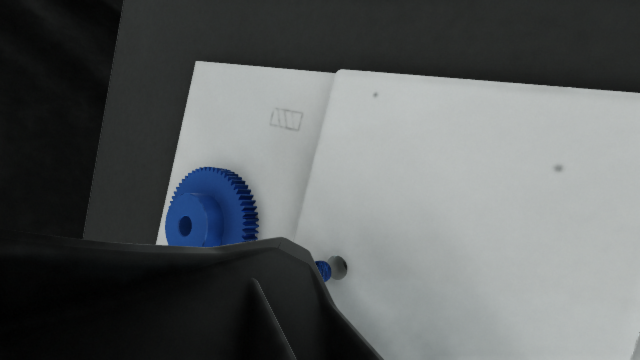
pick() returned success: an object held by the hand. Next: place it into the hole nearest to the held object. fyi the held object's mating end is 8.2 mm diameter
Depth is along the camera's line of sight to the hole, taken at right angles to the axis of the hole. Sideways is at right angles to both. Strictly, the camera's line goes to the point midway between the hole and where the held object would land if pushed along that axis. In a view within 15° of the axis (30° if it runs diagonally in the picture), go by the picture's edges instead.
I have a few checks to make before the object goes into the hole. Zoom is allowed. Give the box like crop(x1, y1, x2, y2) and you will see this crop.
crop(280, 210, 380, 310)
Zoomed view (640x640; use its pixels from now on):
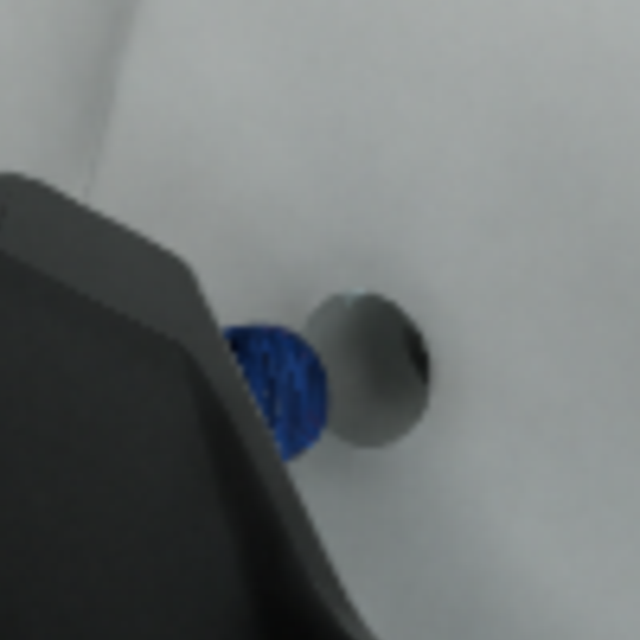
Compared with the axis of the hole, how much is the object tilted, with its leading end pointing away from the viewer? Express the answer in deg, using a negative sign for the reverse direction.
5
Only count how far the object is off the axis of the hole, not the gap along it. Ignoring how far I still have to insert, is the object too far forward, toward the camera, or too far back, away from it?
It's too far back.
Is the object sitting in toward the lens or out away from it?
out
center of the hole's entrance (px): [361, 369]
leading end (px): [268, 393]
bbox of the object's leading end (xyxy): [208, 323, 329, 464]
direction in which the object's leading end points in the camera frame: [0.47, 0.14, 0.87]
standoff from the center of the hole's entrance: 5.0 mm
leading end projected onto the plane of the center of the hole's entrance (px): [311, 379]
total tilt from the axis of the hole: 5°
